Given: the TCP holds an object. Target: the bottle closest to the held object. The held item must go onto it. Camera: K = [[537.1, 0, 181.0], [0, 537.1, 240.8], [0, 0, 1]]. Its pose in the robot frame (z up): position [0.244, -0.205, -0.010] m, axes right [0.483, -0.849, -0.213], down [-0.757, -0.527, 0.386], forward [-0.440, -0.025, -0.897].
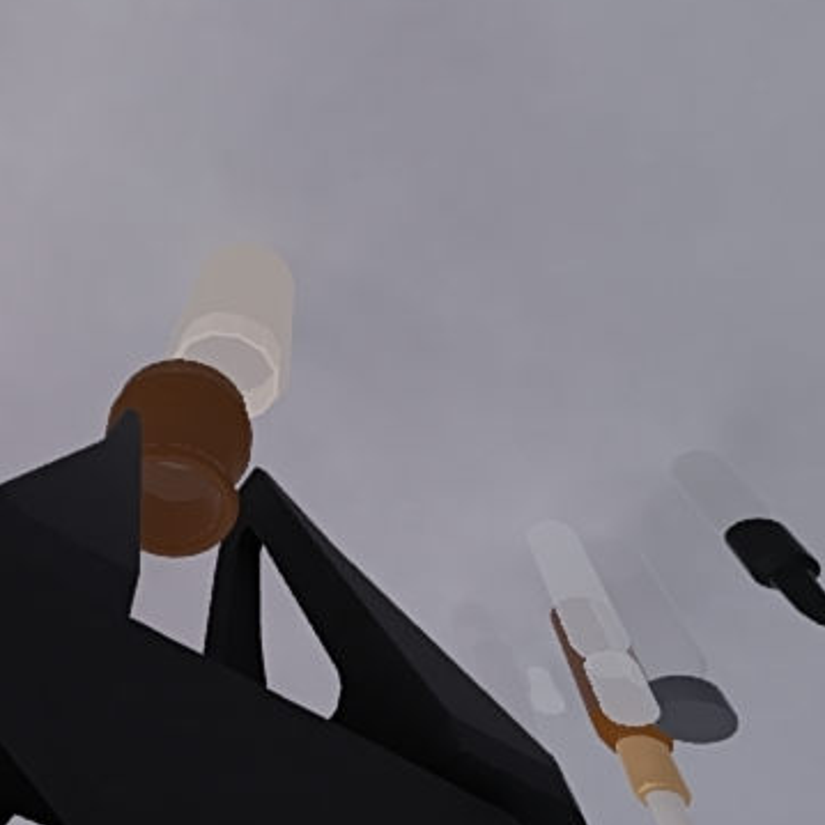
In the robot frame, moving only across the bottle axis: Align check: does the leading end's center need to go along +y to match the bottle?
no
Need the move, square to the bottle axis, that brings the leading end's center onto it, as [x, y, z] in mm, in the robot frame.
[6.5, -7.7, 0.0]
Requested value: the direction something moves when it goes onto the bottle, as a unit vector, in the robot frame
[0.00, 0.00, -1.00]
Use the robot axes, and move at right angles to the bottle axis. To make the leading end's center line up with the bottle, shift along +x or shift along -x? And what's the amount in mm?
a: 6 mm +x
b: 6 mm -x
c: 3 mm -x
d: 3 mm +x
a
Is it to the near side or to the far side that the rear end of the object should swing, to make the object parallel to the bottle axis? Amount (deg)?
5.1° to the far side
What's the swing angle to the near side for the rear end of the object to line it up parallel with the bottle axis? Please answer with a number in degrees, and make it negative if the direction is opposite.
-5.1
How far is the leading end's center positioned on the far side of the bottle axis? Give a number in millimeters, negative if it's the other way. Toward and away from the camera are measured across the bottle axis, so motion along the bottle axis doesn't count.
+4
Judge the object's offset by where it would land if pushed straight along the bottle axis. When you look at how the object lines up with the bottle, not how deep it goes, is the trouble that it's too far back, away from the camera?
Yes
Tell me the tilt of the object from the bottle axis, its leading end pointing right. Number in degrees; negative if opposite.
-5.8
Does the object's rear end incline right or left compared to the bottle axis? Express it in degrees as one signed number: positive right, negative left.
+5.8
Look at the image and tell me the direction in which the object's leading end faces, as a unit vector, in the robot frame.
[-0.12, 0.07, -0.99]
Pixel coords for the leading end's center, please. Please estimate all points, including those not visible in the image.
(181, 416)
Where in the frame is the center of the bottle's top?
(224, 377)
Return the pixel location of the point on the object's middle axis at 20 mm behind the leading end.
(174, 465)
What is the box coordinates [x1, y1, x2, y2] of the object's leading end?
[117, 359, 247, 468]
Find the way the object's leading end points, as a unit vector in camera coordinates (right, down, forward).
[0.10, -0.33, 0.94]
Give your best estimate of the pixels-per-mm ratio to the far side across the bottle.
2.5
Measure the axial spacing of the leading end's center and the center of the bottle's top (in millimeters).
18
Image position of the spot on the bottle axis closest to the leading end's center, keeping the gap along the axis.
(215, 416)
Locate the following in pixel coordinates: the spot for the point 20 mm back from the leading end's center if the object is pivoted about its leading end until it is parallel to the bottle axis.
(165, 468)
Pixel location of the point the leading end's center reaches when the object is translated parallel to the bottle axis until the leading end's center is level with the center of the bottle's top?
(193, 378)
